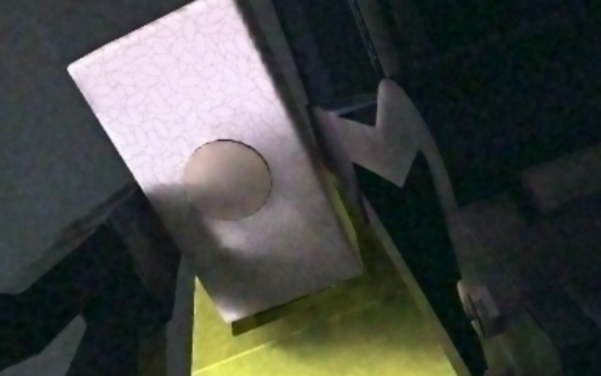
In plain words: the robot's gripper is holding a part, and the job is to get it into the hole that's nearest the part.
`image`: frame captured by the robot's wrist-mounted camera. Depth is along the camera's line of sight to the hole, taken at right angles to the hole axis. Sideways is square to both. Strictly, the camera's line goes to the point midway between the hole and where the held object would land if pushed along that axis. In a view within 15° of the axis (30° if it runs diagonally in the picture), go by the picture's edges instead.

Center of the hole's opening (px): x=295, y=279
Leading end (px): x=293, y=276
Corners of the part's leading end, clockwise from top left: x=234, y=276, x=355, y=230, x=366, y=275, x=225, y=326
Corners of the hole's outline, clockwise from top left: x=229, y=278, x=351, y=227, x=372, y=281, x=232, y=337
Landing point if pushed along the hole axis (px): x=298, y=284
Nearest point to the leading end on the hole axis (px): x=290, y=271
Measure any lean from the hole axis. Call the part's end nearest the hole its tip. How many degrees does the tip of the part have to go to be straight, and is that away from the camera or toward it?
8.8°, away from the camera
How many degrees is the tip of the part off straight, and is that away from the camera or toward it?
8.8°, toward the camera
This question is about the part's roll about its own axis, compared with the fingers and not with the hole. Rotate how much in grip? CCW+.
+6.5°
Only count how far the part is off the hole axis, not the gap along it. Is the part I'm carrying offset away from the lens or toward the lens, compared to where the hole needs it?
It's offset toward the lens.
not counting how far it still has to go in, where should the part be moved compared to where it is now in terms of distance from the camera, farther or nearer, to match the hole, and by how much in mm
farther, 2.2 mm
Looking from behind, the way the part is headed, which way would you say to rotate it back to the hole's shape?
Counterclockwise.
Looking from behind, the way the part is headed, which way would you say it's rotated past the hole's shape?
Clockwise.
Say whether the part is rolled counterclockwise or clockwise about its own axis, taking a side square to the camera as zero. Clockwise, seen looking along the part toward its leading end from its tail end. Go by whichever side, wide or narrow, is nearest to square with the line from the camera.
Clockwise
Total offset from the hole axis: 2.2 mm
